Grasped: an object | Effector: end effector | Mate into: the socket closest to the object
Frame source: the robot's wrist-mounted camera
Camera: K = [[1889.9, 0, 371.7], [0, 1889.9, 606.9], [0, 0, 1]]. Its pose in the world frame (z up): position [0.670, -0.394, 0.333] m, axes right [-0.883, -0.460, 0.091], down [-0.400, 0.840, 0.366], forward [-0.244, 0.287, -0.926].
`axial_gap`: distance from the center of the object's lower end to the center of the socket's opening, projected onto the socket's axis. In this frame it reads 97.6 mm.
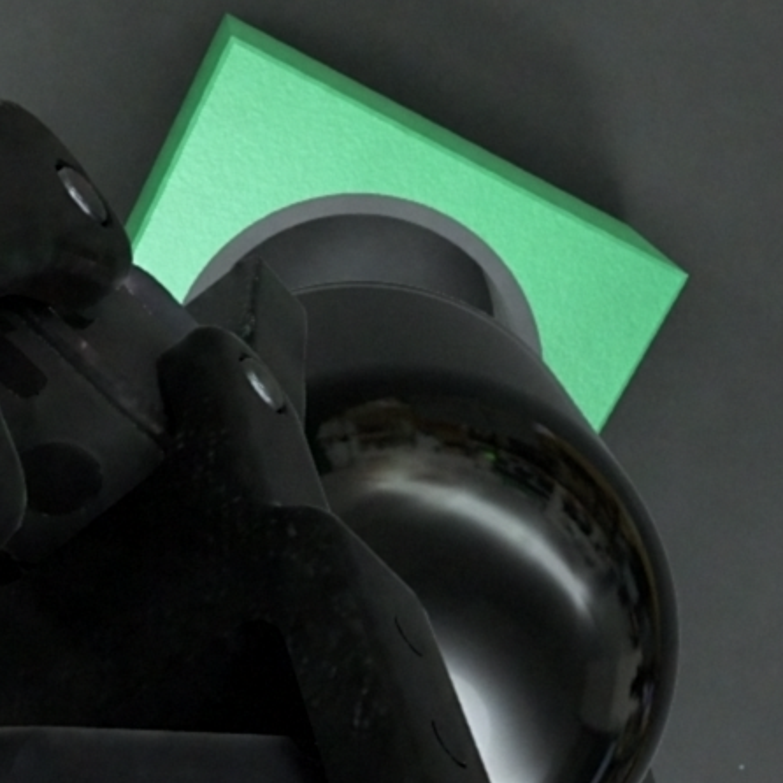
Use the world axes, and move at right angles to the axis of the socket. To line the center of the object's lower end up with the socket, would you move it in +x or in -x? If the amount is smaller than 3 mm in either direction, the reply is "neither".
-x

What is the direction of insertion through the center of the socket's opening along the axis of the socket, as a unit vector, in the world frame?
[0.00, 0.00, -1.00]

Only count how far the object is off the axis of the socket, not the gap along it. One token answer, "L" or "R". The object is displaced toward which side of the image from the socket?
L

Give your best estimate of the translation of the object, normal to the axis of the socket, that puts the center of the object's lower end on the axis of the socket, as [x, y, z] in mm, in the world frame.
[-12.0, 5.7, 0.0]

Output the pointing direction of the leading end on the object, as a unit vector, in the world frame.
[0.01, 0.00, -1.00]

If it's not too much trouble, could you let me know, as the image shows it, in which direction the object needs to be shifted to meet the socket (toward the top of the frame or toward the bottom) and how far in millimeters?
Toward the bottom of the frame, 11 mm

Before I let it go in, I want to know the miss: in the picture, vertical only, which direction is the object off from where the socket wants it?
Up

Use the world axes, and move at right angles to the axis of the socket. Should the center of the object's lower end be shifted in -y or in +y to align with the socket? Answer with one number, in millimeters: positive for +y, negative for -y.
6

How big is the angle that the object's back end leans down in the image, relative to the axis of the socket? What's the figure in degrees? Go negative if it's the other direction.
0

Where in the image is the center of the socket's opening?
(355, 385)

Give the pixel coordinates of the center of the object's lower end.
(355, 525)

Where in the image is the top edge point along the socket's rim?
(354, 213)

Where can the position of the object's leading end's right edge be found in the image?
(598, 517)

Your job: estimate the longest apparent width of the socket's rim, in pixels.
341 px

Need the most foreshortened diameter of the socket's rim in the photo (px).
329 px

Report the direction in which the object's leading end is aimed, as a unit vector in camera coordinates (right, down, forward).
[-0.10, -0.37, 0.93]

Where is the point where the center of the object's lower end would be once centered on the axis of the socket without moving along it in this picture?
(429, 615)

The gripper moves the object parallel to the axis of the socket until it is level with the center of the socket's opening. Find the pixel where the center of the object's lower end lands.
(303, 319)
